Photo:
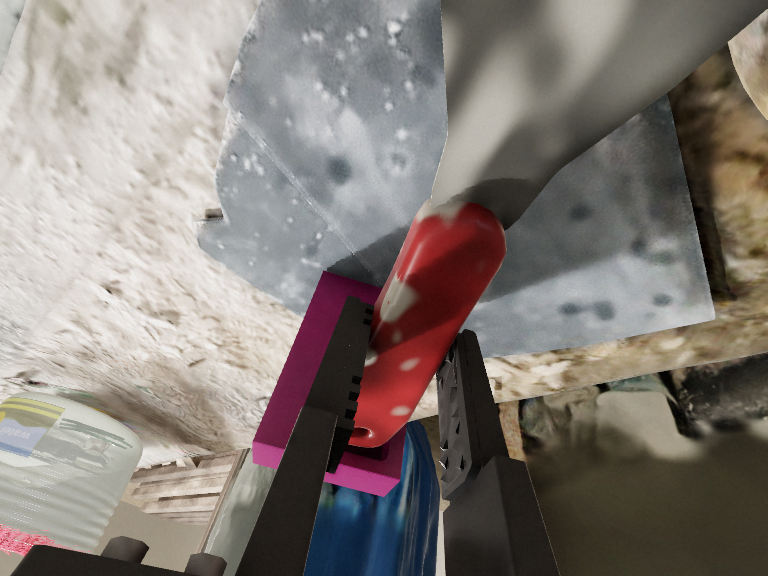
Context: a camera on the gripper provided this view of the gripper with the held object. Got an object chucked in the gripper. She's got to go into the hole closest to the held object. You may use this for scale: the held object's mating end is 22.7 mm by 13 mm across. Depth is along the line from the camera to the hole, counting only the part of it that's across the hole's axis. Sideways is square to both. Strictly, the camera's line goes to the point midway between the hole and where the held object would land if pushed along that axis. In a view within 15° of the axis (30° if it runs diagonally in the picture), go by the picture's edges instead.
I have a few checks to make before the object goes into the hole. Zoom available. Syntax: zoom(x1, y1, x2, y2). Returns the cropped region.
zoom(240, 300, 450, 510)
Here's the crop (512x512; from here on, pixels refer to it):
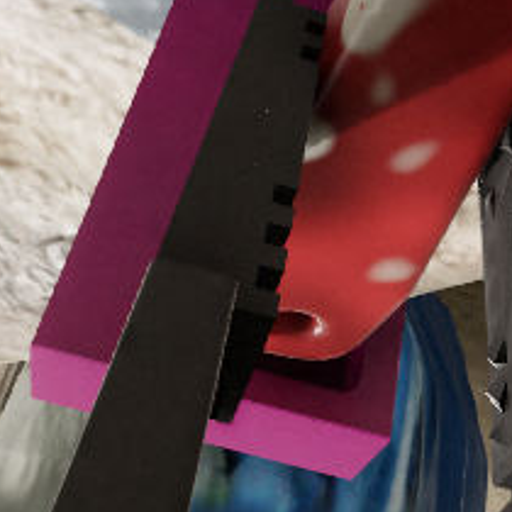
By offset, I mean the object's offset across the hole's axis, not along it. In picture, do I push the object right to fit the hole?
Yes
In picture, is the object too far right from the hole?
No
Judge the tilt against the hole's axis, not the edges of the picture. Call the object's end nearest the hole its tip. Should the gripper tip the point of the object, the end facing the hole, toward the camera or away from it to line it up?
Away from it
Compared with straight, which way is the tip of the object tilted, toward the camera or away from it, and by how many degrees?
Toward the camera, 3°
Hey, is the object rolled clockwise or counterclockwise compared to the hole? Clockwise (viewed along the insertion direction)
counterclockwise
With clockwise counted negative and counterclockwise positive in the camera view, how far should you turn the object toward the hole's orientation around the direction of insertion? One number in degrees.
-3°
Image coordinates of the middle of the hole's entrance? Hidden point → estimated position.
[293, 331]
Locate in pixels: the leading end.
[281, 318]
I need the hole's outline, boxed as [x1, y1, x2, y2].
[208, 271, 370, 396]
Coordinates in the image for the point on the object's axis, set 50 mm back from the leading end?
[377, 137]
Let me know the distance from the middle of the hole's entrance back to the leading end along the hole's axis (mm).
2.3 mm
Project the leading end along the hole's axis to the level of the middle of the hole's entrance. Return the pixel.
[278, 323]
